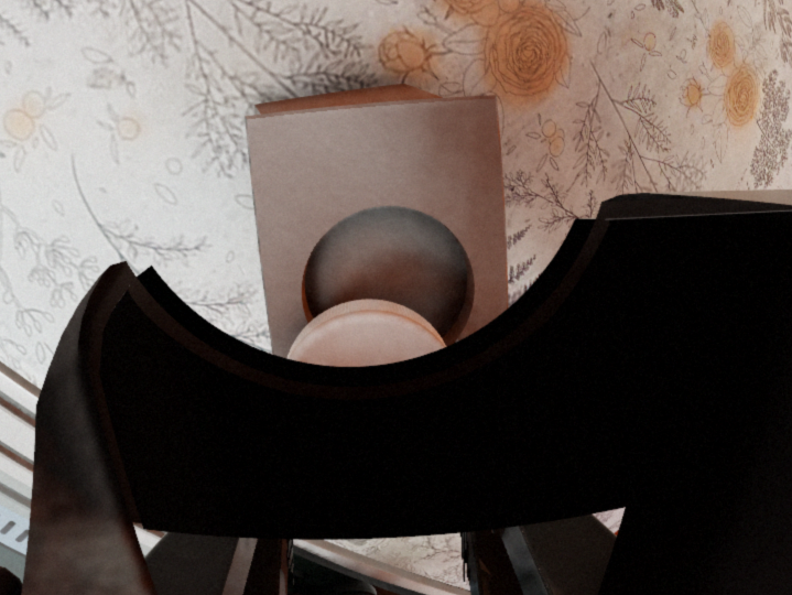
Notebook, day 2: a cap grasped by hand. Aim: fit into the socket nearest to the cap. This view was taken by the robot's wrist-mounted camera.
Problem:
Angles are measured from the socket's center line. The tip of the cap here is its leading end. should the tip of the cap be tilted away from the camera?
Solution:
no
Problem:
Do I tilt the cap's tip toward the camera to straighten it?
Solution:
Yes.
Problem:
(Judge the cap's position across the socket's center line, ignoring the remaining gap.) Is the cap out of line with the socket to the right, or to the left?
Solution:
left
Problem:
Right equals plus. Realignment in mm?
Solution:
7.6 mm
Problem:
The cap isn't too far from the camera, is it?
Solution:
Yes, it is.
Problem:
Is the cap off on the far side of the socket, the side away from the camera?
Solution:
Yes
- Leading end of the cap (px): [368, 382]
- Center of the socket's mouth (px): [388, 293]
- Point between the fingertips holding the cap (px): [369, 395]
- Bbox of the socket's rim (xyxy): [302, 206, 474, 373]
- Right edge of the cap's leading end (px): [452, 370]
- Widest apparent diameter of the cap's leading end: 169 px
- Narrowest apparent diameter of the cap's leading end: 159 px
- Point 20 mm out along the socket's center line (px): [395, 318]
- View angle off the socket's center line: 15°
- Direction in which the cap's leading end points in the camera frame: [0.02, -0.01, 1.00]
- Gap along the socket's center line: 10.1 mm
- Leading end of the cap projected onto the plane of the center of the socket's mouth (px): [367, 366]
